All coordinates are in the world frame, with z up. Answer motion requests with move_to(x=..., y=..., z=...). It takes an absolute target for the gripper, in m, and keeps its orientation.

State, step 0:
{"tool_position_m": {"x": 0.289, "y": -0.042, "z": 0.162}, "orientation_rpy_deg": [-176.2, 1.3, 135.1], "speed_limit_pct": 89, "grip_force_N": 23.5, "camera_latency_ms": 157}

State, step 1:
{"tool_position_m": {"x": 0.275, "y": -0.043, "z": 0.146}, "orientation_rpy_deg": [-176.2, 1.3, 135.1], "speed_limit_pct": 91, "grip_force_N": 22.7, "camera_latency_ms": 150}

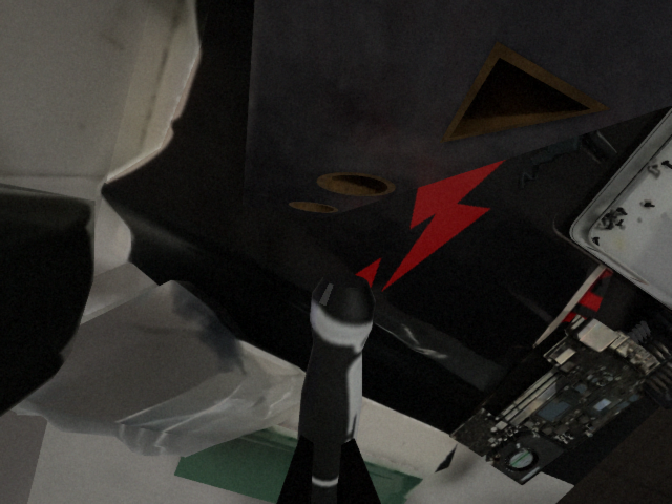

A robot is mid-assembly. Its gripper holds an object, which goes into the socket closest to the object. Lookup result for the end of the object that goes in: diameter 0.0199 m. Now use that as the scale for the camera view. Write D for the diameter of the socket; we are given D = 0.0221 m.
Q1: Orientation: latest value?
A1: [-176.2, 1.3, 135.1]
